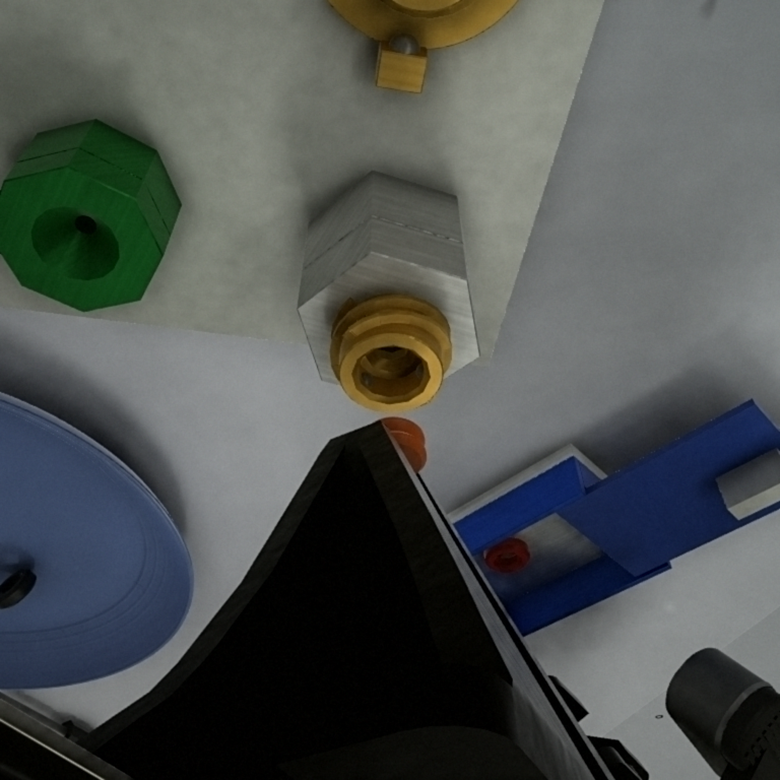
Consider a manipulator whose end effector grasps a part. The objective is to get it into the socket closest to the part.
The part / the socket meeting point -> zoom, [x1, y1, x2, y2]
[300, 310, 500, 510]
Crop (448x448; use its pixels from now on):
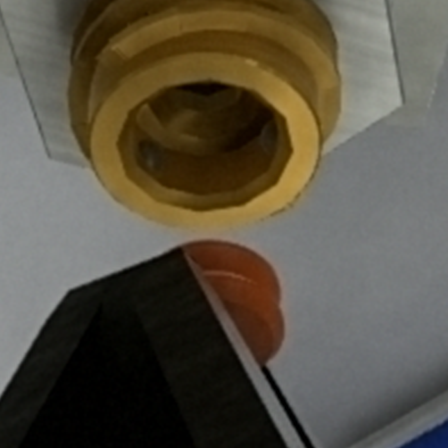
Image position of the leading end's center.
(206, 283)
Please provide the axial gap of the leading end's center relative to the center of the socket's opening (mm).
11.4 mm
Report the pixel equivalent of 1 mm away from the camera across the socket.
8.9
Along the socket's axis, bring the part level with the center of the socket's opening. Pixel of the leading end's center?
(205, 190)
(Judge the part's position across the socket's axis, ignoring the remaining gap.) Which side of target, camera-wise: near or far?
Far.
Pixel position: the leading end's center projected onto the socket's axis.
(205, 240)
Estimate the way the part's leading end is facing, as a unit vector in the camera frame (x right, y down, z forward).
[-0.05, -0.65, 0.76]
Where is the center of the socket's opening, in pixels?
(205, 147)
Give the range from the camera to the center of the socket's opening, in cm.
15.8 cm
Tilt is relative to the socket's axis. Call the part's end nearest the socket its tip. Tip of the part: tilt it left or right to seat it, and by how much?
Right by 3°
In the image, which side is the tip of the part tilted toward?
Left
